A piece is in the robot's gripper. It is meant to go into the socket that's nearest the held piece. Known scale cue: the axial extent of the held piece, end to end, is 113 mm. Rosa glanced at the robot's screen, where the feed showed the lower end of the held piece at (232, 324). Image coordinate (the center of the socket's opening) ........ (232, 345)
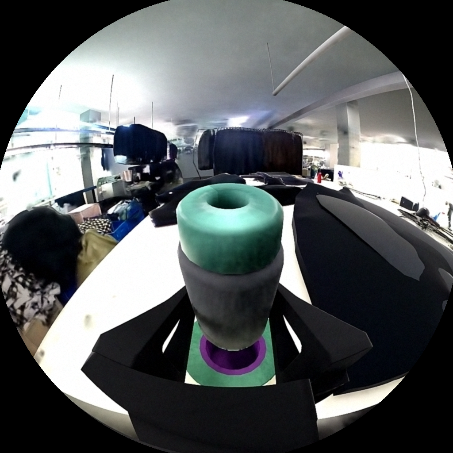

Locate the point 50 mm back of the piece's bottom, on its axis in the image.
(231, 294)
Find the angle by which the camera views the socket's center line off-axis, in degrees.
24.8°
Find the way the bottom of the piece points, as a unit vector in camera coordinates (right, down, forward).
[0.03, 0.83, 0.55]
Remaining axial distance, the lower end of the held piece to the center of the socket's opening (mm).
Hard to tell from this far: probably 28 to 47 mm. A closer look would settle it.
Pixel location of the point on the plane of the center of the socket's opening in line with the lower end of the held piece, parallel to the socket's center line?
(232, 341)
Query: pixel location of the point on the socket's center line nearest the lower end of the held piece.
(232, 329)
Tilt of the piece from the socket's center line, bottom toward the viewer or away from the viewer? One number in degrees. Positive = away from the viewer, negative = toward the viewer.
10.9
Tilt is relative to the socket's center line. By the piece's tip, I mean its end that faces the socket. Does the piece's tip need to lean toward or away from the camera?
It needs to lean toward the camera.
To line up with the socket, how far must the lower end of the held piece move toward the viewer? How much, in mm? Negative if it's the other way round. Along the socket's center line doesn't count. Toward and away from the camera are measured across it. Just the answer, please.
5.3
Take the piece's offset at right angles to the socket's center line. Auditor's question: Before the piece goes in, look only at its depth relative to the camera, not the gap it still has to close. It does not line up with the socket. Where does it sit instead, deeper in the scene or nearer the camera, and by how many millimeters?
Deeper in the scene, 5.3 mm
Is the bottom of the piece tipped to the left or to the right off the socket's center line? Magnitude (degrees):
Left, 0.4°
